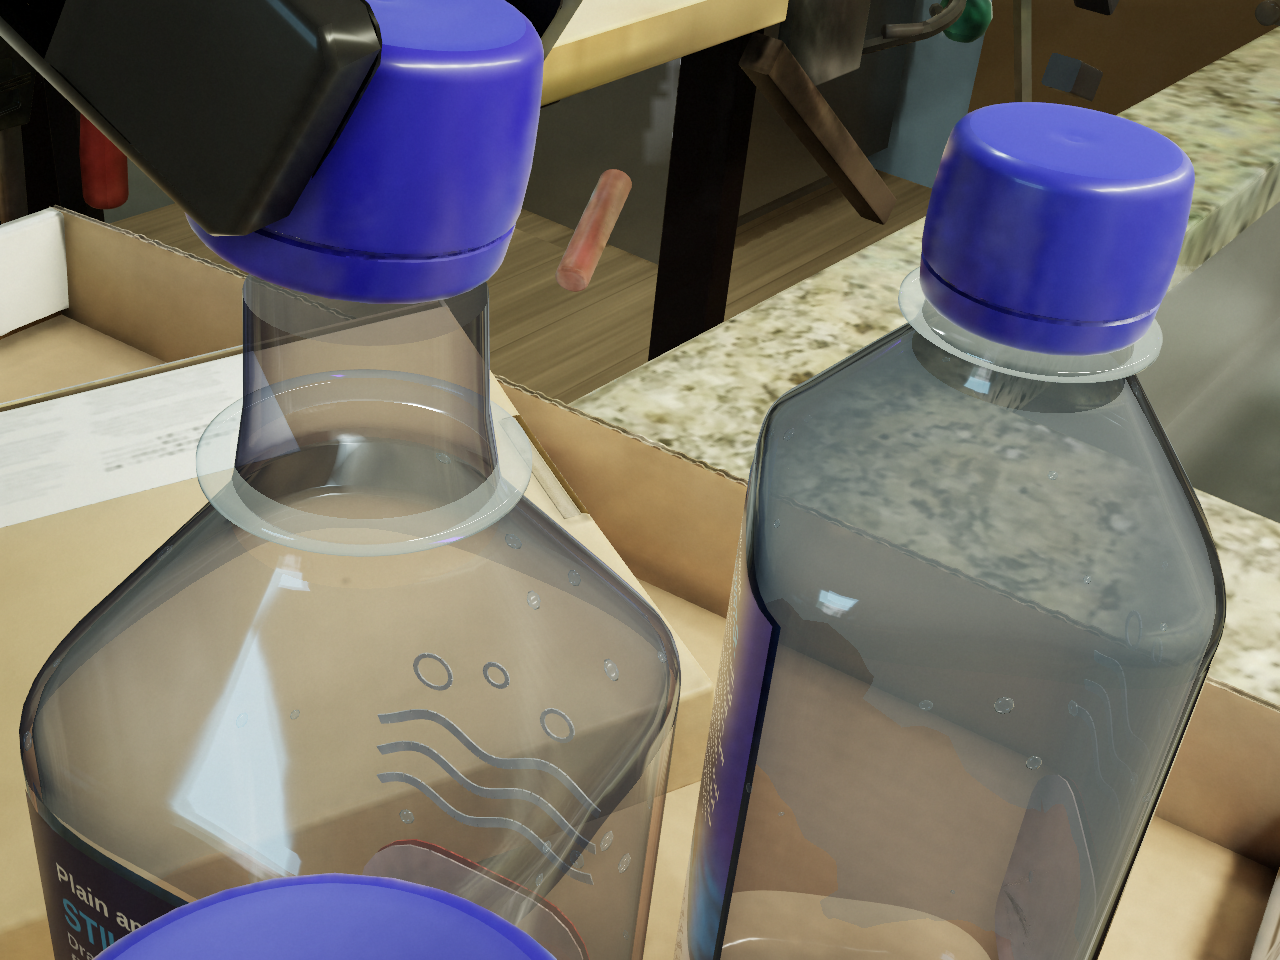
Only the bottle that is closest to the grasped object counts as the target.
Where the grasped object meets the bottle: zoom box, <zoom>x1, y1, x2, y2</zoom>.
<zoom>40, 0, 630, 590</zoom>
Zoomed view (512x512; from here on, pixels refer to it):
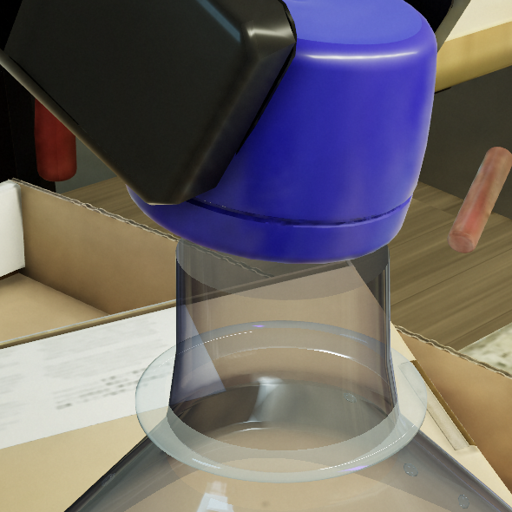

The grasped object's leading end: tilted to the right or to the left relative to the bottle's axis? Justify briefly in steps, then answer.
Leading end at [266, 200]
20 mm back along its center line: [292, 15]
If it were straight, that would be at [264, 11]
The difference has a component of 28.3 px to the right
At about 10.43 px/mm, that's 28.3 / 10.43 = 2.7 mm
Its top leans asin(2.7 / 20) = 8° that way, so its leading end points to the left
Answer: left
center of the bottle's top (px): [283, 249]
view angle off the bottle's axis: 64°
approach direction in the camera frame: [-0.09, 0.83, 0.54]
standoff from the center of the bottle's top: 5.6 mm
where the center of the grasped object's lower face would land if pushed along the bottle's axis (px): [267, 248]
